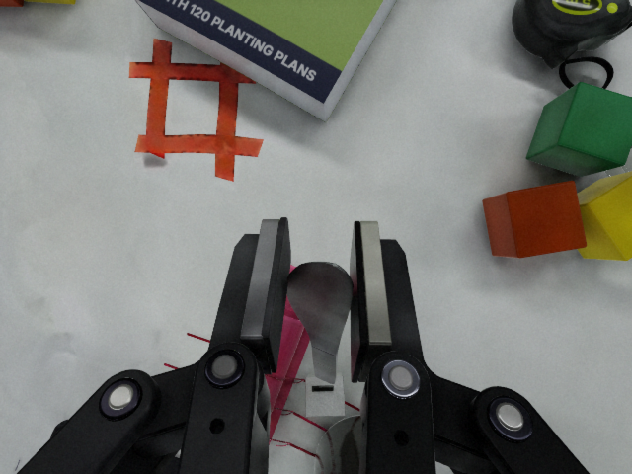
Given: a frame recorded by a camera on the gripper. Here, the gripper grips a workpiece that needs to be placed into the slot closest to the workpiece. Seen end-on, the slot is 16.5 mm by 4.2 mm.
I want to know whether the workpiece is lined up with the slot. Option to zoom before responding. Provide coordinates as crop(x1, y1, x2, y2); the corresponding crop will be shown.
crop(290, 310, 390, 410)
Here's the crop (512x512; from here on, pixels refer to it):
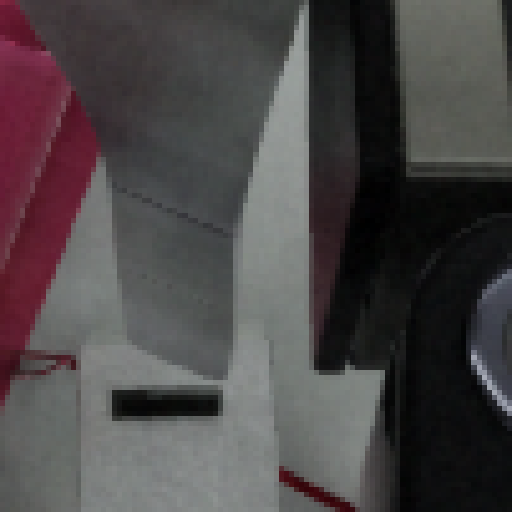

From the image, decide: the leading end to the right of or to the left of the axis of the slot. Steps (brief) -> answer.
Leading end at [179, 353], slot at [166, 402]
Gap along the axis ≈ 15.5 mm
Pushed straight in, it lands at [178, 363]
Its miss has a component of 13.2 px to the right
Scale that way ≈ 6.75 px/mm
Offset = 13.2 / 6.75 = 2.0 mm
=> right

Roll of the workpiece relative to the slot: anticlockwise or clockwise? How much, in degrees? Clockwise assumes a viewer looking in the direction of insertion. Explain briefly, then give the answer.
Across its leading end, its midline runs from [138, 335] to [220, 372]
Matched to the slot, that would run from [134, 355] to [223, 352]
So it's rolled about 25° clockwise
=> clockwise, 25°

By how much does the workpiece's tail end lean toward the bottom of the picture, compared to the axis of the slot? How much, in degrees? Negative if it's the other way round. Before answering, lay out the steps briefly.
Leading end at [179, 353]
50 mm back along its center line: [174, 299]
If it were straight, that would be at [180, 316]
The difference has a component of 17.0 px toward the top of the picture
At about 8.87 px/mm, that's 17.0 / 8.87 = 1.9 mm
Its tail end leans asin(1.9 / 50) = 2° that way, so its leading end points toward the bottom of the picture
=> -2

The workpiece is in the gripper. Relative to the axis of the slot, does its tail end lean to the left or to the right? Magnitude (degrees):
left, 1°

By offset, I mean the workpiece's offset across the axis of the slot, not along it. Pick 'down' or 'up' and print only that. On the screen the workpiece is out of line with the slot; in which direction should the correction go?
down

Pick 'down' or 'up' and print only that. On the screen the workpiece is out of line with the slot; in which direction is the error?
up
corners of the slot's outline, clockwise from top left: [109, 389], [221, 385], [222, 416], [110, 419]
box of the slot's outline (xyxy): [109, 385, 222, 419]
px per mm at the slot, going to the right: 6.8
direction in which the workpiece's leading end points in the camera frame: [0.03, 0.46, 0.89]
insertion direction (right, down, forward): [0.02, 0.42, 0.91]
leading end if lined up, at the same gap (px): [165, 395]
